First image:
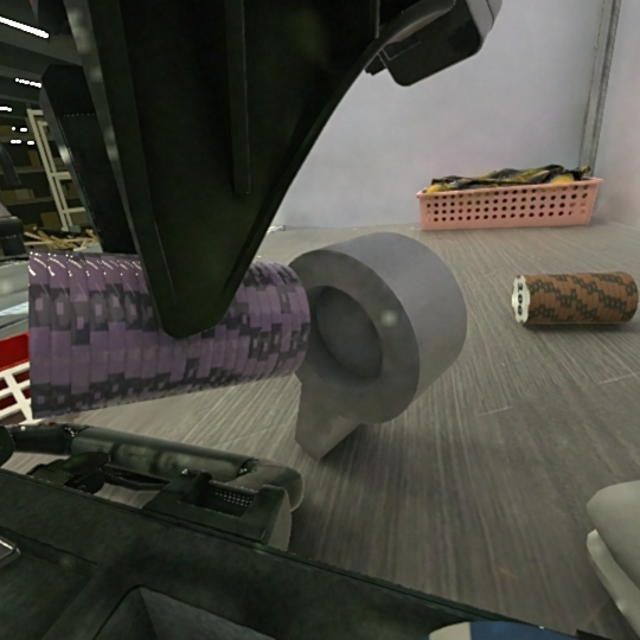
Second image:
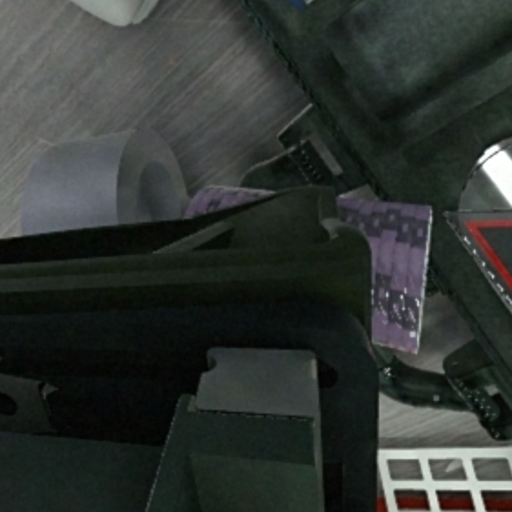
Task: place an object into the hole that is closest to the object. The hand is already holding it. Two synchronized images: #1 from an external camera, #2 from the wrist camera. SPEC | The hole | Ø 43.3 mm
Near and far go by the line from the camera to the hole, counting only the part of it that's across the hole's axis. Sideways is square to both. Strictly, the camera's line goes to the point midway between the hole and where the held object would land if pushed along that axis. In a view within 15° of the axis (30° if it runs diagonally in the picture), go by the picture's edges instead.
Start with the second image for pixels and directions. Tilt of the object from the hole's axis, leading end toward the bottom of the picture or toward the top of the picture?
up
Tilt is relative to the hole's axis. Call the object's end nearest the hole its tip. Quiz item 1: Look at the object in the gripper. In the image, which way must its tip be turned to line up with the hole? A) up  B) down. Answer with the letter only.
B
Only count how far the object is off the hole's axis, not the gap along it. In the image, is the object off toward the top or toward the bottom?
Bottom
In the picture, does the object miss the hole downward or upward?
It misses downward in the picture.
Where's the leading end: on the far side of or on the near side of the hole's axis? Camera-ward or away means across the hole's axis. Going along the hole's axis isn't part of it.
near side
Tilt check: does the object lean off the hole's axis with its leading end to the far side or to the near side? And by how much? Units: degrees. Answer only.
far side, 11.8°
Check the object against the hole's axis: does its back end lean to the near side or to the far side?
near side
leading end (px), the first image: (275, 319)
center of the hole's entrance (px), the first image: (333, 340)
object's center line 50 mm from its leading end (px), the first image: (112, 329)
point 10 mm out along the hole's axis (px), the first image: (315, 350)
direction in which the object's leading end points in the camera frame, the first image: [0.81, -0.01, 0.58]
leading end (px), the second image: (206, 241)
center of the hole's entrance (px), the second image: (162, 216)
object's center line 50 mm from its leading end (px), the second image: (359, 266)
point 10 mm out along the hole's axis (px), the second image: (186, 213)
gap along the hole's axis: 0.0204 m
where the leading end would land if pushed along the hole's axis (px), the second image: (153, 247)
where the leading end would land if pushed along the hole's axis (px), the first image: (316, 302)
